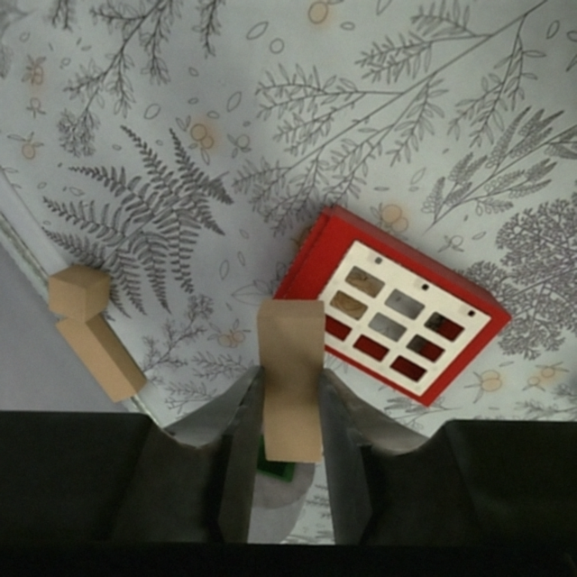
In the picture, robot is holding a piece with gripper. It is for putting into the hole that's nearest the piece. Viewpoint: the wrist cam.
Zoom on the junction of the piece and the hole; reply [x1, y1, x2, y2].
[150, 237, 490, 577]
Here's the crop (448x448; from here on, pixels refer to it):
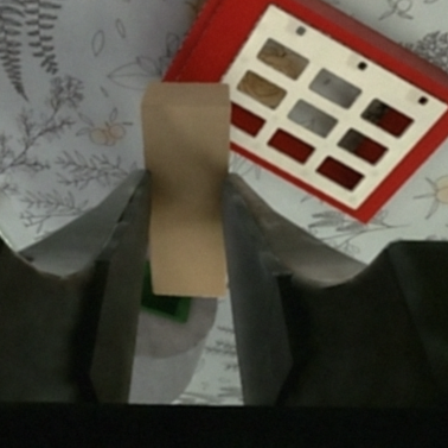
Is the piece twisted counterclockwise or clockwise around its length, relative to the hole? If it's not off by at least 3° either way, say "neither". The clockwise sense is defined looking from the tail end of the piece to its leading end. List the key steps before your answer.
Across its leading end, its midline runs from x=155, y=278 to x=225, y=281
Matched to the hole, that would run from x=155, y=275 to x=225, y=284
So it's rolled about 5° counterclockwise
Final answer: counterclockwise
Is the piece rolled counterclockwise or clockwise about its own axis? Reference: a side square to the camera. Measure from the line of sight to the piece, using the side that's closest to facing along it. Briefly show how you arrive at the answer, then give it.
Across its leading end, its midline runs from x=155, y=278 to x=225, y=281
Square to the camera, that would run from x=154, y=280 to x=225, y=279
So it's rolled about 4° clockwise
Final answer: clockwise
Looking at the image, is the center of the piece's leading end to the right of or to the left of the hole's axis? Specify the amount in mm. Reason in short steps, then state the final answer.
Leading end at x=190, y=279, hole at x=146, y=284
Gap along the axis ≈ 15.6 mm
Pushed straight in, it lands at x=179, y=309
Its miss has a component of 39.4 px right
Scale that way ≈ 2.67 px/mm
Offset = 39.4 / 2.67 = 14.8 mm
Final answer: 14.8 mm right
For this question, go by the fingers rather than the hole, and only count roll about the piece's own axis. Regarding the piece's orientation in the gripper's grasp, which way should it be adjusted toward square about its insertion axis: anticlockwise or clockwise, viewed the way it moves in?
Anticlockwise
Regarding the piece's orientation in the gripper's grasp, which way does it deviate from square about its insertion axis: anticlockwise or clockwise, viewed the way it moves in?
Clockwise
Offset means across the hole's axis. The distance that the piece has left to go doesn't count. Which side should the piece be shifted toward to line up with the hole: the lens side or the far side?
the far side
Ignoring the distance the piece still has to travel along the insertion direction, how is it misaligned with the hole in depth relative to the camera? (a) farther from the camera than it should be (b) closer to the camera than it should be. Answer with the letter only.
b
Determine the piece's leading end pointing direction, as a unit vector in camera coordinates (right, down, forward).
[0.02, 0.91, 0.42]
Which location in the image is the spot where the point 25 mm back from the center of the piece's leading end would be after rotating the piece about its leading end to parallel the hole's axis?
x=208, y=227
